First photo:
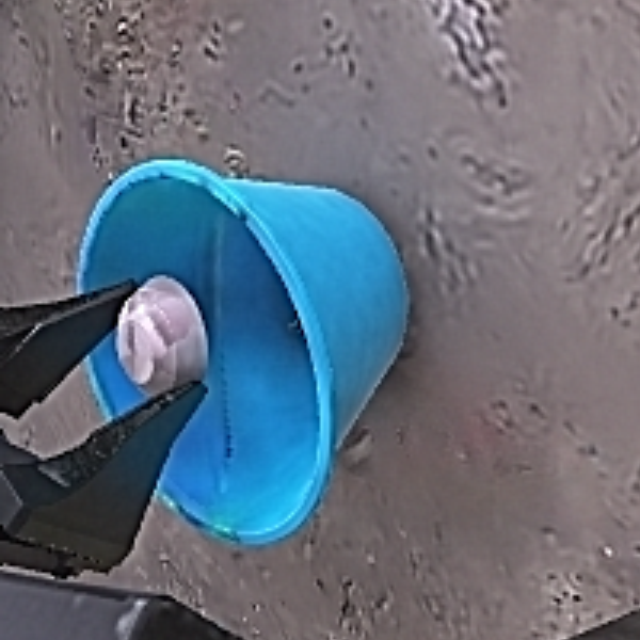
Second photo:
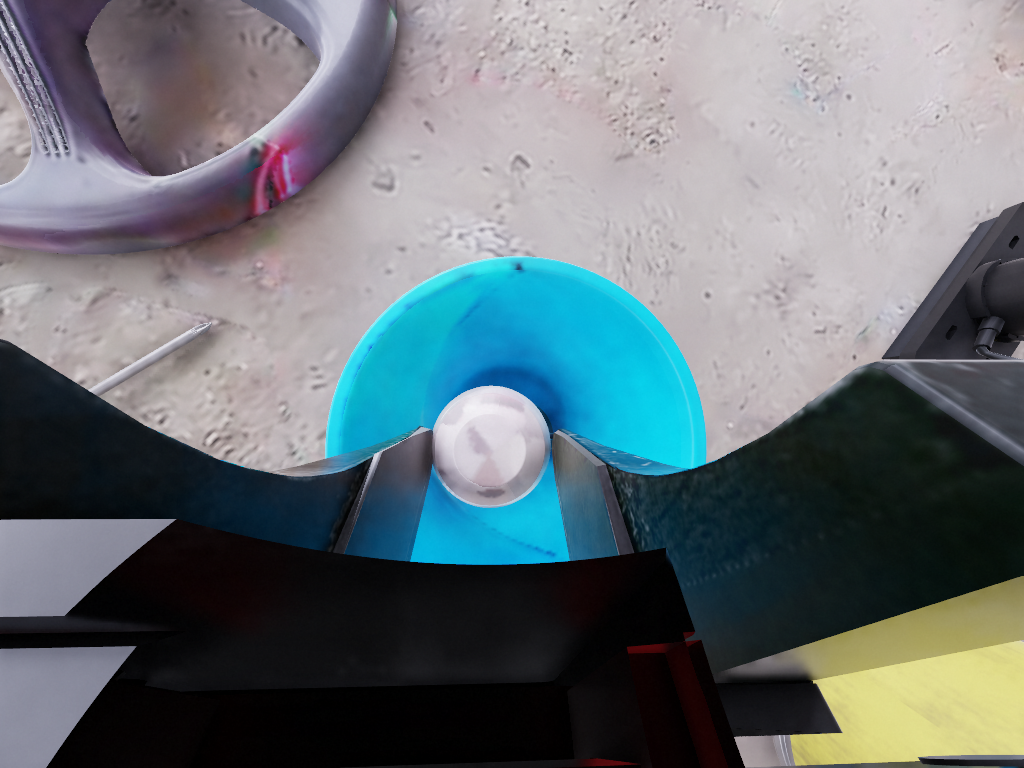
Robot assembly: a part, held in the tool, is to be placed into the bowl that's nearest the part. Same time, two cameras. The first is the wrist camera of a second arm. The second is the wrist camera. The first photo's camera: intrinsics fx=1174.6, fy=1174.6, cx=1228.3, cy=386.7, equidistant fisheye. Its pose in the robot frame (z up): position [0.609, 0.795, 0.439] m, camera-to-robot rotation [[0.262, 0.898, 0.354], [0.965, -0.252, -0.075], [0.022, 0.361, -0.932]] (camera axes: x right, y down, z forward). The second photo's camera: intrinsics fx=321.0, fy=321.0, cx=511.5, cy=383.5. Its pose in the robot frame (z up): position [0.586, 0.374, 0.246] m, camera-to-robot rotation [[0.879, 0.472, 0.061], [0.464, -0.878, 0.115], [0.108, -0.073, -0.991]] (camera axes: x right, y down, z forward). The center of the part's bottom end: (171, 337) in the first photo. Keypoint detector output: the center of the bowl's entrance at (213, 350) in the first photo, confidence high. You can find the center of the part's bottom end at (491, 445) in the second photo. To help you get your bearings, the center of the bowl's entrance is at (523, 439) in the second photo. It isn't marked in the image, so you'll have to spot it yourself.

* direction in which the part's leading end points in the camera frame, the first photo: [-0.01, -0.29, 0.96]
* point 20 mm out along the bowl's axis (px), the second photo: (530, 443)
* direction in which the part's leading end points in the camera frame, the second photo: [-0.04, 0.12, 0.99]
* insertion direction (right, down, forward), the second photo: [-0.11, 0.07, 0.99]
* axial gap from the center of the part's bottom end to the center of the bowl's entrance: 13 mm
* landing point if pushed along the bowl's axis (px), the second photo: (489, 442)
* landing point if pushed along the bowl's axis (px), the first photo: (191, 326)
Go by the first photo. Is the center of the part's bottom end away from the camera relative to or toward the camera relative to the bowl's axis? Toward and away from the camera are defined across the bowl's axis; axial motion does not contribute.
away
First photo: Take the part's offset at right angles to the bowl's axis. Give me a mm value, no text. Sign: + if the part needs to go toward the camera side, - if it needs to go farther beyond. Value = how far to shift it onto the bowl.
9
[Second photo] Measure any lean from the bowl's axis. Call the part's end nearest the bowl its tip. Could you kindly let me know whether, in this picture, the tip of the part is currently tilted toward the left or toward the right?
The tip is tilted toward the right.
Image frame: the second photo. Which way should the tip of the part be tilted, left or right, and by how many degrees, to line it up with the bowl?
Left, 3.8 degrees
